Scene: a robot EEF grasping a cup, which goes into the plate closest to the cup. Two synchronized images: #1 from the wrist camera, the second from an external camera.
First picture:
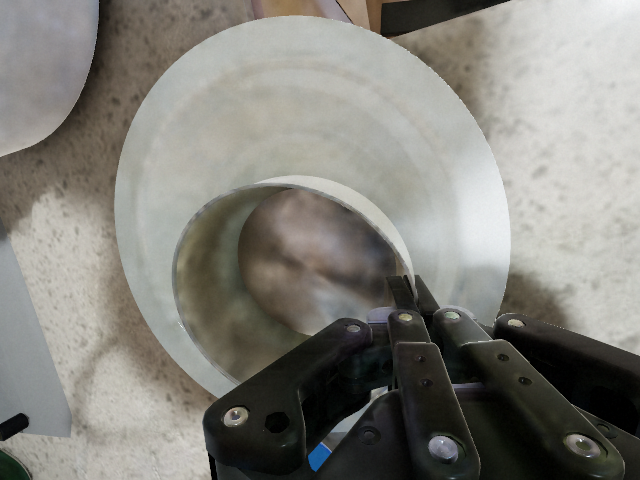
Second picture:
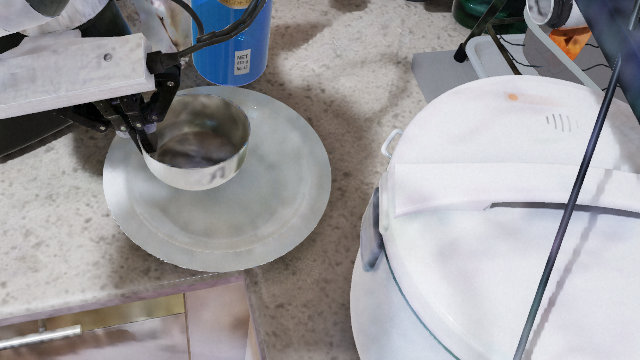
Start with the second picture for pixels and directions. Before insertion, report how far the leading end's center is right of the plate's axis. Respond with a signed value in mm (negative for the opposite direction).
-23.2
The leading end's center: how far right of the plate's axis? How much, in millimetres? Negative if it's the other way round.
-23.2
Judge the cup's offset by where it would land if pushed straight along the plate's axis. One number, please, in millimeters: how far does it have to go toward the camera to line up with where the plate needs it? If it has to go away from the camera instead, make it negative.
+7.5 mm
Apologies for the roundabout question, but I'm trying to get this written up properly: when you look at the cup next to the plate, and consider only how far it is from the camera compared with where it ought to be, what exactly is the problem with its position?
It's too far from the camera
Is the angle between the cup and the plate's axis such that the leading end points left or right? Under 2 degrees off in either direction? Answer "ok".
right
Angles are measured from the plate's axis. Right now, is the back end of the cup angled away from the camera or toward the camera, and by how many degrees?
Away from the camera, 9 degrees
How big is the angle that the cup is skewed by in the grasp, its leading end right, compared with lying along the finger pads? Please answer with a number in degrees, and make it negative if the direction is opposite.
-15
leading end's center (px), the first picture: (313, 267)
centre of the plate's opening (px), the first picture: (279, 248)
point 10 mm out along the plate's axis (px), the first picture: (271, 252)
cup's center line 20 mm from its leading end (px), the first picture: (301, 285)
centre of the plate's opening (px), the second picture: (220, 169)
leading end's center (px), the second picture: (197, 159)
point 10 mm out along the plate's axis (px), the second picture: (220, 164)
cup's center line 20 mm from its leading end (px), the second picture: (196, 145)
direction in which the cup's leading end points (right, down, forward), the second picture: [-0.07, 0.68, 0.73]
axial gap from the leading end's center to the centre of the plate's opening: 9.2 mm
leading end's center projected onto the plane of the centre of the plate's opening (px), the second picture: (197, 164)
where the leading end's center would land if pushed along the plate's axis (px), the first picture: (318, 262)
